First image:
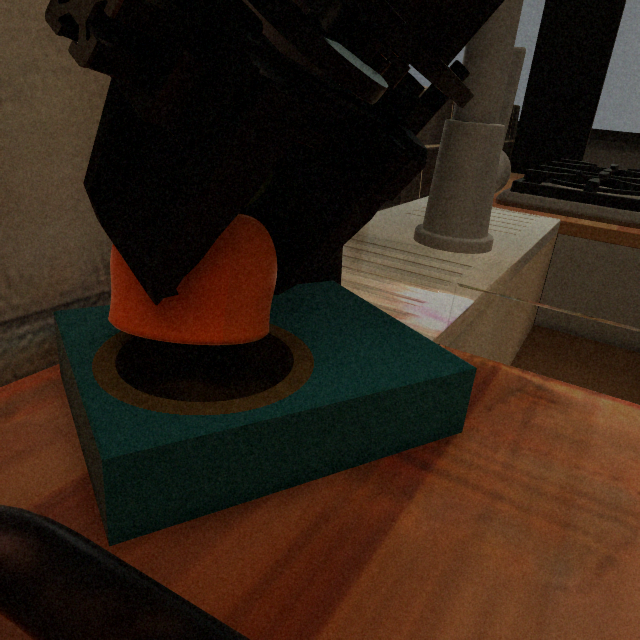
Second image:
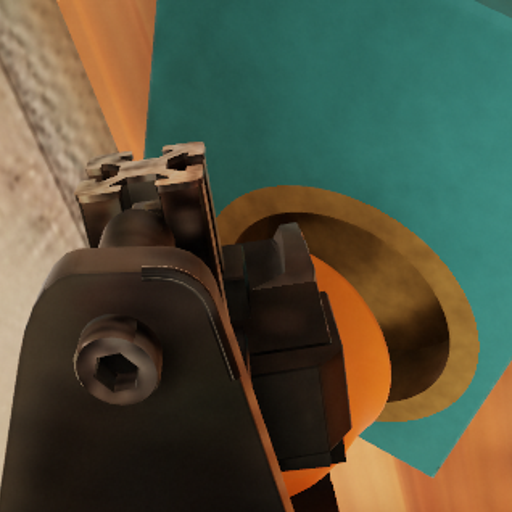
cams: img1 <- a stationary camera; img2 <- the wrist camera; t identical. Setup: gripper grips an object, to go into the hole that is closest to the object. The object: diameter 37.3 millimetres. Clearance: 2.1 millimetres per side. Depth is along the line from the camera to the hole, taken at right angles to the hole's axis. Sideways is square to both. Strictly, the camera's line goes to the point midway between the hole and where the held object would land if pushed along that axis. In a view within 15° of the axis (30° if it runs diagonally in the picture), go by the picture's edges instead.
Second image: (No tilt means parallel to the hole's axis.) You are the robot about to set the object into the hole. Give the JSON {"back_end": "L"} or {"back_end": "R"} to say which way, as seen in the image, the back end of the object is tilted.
{"back_end": "L"}
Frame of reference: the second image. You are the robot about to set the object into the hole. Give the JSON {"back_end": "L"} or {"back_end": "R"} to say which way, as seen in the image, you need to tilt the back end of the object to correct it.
{"back_end": "R"}
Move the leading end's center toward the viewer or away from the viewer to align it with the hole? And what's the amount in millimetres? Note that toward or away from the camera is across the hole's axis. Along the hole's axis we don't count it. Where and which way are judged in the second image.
Toward, 3 mm
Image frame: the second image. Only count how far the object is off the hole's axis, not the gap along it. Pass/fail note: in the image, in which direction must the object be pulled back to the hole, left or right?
Right
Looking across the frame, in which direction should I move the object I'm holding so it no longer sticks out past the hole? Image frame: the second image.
To the right.
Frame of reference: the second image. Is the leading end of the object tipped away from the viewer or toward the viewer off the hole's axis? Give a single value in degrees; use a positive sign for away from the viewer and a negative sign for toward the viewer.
7
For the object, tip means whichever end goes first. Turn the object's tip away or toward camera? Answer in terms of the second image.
toward
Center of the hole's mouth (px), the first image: [207, 355]
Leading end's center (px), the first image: [191, 326]
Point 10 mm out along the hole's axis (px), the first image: [207, 317]
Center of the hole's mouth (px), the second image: [334, 314]
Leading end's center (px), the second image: [297, 342]
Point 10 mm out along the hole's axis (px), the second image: [308, 352]
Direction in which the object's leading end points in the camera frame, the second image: [0.54, -0.45, 0.72]
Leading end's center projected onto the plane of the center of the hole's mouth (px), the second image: [315, 316]
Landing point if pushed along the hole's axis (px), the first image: [191, 352]
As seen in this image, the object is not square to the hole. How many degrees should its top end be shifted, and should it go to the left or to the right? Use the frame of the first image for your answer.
5 degrees, to the left
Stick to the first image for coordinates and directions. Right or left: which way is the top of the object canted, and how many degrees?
Right, 5 degrees
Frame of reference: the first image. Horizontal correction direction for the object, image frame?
right
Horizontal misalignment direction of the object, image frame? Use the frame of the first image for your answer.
left
